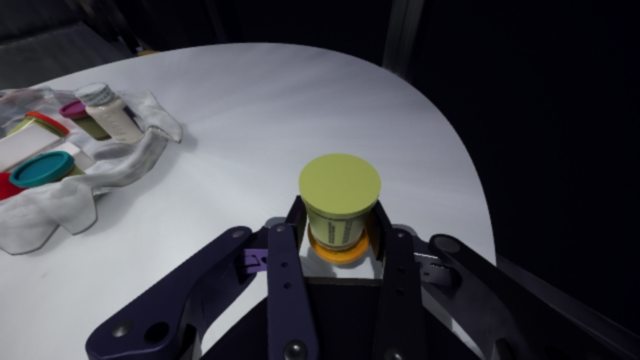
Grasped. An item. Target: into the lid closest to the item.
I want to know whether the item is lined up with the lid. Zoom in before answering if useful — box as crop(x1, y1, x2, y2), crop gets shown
crop(290, 170, 420, 300)
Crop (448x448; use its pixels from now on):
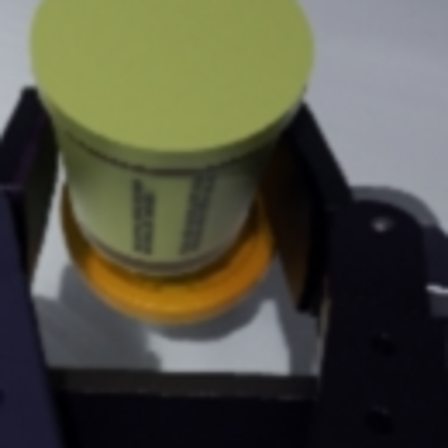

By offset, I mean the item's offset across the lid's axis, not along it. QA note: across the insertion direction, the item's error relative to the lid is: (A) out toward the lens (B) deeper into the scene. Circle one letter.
A

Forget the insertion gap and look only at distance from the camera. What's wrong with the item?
Too close to the camera.

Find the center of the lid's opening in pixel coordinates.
(169, 200)

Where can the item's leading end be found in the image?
(158, 194)

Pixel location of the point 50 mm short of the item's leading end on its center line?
(167, 38)

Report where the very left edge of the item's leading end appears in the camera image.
(72, 189)

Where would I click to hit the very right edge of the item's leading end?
(246, 200)

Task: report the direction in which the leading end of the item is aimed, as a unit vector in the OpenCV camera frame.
[0.03, 0.68, 0.73]

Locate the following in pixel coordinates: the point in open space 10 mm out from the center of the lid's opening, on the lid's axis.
(170, 178)

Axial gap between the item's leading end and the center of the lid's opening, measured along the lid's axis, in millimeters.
8 mm

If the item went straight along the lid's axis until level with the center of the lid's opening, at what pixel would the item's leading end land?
(158, 212)

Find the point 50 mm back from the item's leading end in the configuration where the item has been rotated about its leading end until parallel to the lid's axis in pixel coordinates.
(162, 46)

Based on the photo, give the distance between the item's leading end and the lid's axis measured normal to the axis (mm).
4 mm
